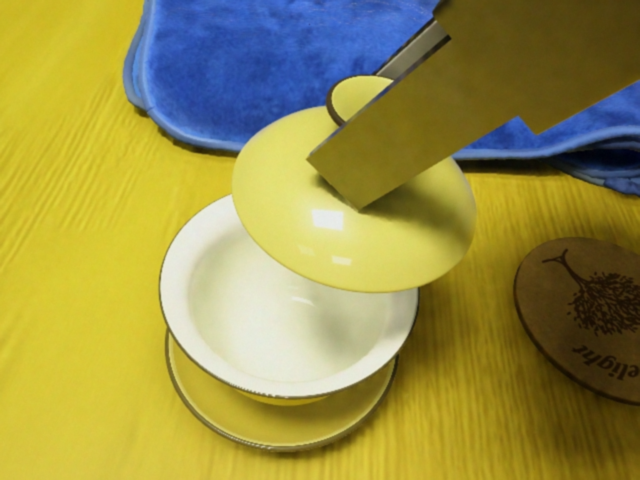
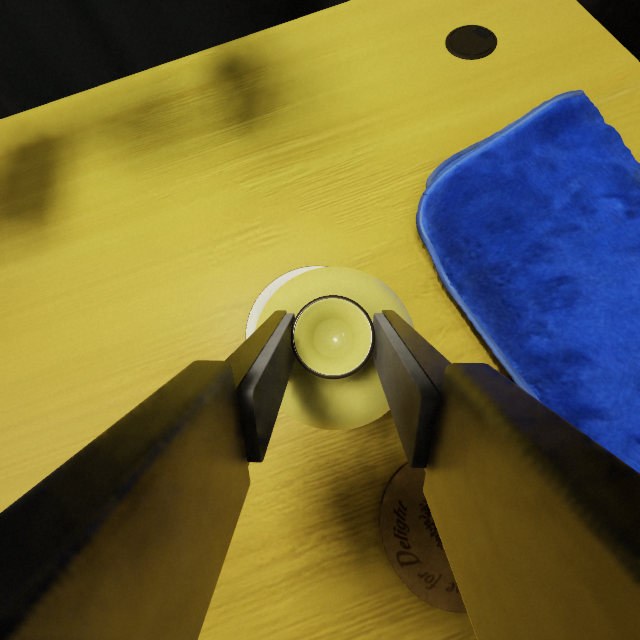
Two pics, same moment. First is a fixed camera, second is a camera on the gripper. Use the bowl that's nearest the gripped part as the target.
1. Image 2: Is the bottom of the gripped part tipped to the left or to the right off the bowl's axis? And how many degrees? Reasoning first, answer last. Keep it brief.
Bottom at [333, 343]
30 mm back along its center line: [332, 336]
If it were straight, that would be at [331, 331]
The difference has a component of 1.1 px to the right
At about 2.94 px/mm, that's 1.1 / 2.94 = 0.4 mm
Its rear end leans asin(0.4 / 30) = 1° that way, so its bottom points to the left
So: 1 degree left
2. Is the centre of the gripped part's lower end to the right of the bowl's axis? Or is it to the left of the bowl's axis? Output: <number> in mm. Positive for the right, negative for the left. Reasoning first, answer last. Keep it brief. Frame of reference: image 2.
Bottom at [333, 343], bowl at [314, 330]
Gap along the axis ≈ 36.7 mm
Pushed straight in, it lands at [334, 351]
Its miss has a component of 19.5 px to the right
Scale that way ≈ 1.58 px/mm
Offset = 19.5 / 1.58 = 12.3 mm
So: 12.3
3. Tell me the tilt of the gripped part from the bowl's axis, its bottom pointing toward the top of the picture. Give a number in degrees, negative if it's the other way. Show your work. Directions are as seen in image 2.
Bottom at [333, 343]
30 mm back along its center line: [332, 336]
If it were straight, that would be at [331, 331]
The difference has a component of 4.6 px toward the bottom of the picture
At about 2.9 px/mm, that's 4.6 / 2.9 = 1.6 mm
Its rear end leans asin(1.6 / 30) = 3° that way, so its bottom points toward the top of the picture
So: 3
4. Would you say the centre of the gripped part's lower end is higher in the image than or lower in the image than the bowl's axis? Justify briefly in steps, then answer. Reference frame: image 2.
Bottom at [333, 343], bowl at [314, 330]
Gap along the axis ≈ 36.7 mm
Pushed straight in, it lands at [334, 351]
Its miss has a component of 21.0 px toward the bottom of the picture
Scale that way ≈ 1.57 px/mm
Offset = 21.0 / 1.57 = 13.4 mm
So: lower
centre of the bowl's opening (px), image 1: [292, 273]
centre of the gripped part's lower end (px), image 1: [355, 190]
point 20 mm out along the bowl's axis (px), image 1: [296, 237]
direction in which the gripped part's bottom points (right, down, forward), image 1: [-0.15, 0.63, 0.77]
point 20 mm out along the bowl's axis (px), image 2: [311, 323]
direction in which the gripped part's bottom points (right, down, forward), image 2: [0.06, 0.18, 0.98]
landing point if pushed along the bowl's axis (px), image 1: [341, 262]
